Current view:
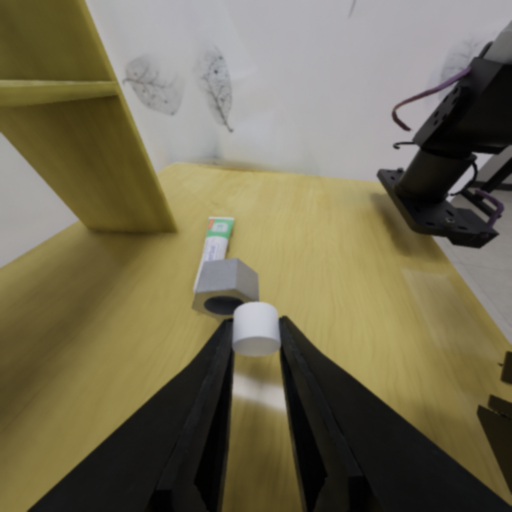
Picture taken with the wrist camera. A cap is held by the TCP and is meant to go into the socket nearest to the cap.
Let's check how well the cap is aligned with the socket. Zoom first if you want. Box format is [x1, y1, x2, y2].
[170, 230, 330, 390]
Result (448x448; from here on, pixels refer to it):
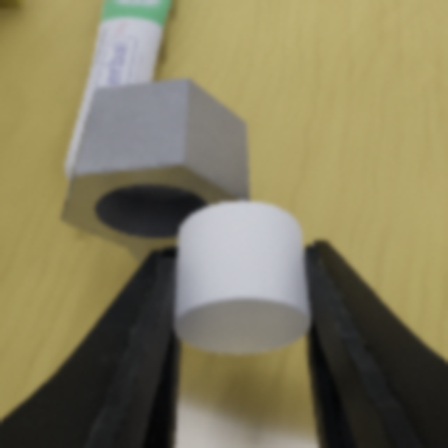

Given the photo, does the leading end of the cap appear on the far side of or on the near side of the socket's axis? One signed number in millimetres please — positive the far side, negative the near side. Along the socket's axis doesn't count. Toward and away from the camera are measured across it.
-10.2

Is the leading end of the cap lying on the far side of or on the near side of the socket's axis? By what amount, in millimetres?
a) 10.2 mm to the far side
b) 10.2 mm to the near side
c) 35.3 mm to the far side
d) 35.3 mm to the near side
b

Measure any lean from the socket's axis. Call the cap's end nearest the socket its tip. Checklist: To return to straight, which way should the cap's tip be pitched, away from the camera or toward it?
The tip should be pitched 6.6° toward the camera.

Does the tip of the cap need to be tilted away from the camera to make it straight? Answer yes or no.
no

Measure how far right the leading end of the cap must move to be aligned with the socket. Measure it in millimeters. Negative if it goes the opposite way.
-19.0
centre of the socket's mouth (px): (153, 213)
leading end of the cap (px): (240, 236)
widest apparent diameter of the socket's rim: 117 px
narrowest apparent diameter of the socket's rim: 53 px
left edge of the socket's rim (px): (95, 212)
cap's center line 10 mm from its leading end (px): (241, 283)
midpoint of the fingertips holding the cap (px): (240, 270)
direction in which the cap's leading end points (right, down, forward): [-0.02, -0.65, 0.76]
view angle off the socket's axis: 63.6°
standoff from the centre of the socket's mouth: 9.8 mm
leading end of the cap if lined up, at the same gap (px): (149, 255)
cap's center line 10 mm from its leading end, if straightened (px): (241, 286)
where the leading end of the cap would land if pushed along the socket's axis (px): (238, 193)
